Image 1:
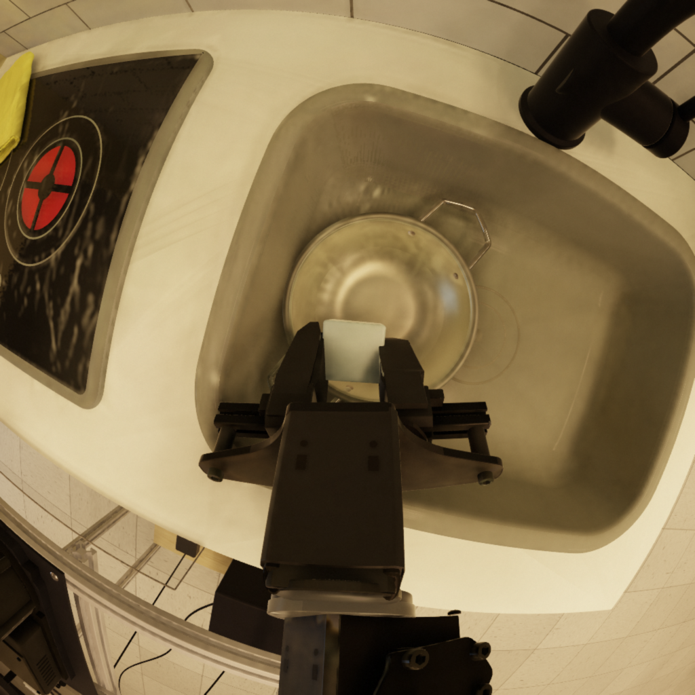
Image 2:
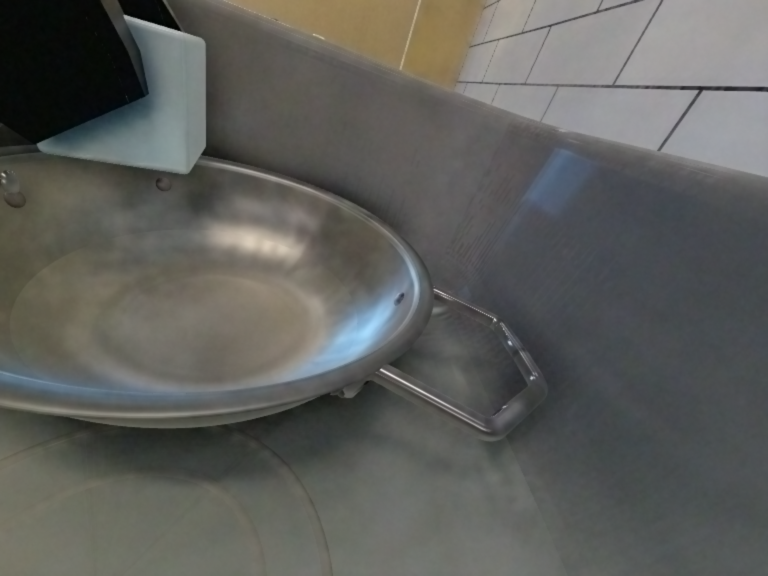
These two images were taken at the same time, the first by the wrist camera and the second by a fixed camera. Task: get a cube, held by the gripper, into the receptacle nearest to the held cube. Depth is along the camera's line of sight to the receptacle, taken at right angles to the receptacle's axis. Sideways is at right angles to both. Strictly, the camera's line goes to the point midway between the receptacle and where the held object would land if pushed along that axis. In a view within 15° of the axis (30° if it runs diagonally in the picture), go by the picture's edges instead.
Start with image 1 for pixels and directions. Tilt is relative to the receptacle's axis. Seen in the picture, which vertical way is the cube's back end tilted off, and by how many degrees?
Down, 3.2°

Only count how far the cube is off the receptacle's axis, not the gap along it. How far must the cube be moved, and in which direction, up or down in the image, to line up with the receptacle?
18 mm up

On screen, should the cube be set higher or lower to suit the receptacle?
higher

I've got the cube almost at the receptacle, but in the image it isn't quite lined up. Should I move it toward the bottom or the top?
top

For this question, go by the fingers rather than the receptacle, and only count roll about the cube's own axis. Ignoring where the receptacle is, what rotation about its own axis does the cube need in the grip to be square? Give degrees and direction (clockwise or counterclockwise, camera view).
4.6° counterclockwise

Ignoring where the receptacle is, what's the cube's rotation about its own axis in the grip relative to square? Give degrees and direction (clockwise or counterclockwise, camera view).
4.6° clockwise

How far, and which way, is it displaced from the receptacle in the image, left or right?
13 mm left

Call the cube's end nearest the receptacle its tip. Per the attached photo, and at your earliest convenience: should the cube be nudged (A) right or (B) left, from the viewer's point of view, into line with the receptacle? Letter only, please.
A

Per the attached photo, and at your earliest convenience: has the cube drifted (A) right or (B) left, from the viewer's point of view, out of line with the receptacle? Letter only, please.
B

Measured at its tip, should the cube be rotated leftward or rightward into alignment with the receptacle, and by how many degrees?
Leftward, 1.5°
